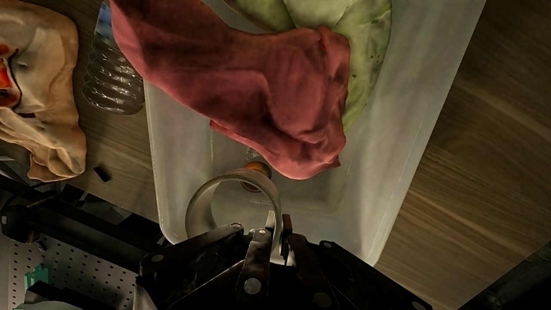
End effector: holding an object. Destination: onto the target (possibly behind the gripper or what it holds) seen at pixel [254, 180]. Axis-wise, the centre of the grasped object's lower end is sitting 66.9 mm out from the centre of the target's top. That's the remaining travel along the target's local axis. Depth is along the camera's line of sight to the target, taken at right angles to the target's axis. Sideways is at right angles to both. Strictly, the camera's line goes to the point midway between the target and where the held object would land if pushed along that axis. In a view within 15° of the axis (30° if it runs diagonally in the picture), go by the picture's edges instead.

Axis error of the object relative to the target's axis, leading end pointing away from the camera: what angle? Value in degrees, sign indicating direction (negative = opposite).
15
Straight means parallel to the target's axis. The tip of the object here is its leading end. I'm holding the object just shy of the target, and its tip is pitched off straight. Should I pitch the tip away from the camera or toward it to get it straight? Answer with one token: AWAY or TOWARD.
TOWARD
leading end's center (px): (243, 206)
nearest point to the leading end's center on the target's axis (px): (243, 206)
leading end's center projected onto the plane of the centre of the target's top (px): (254, 180)
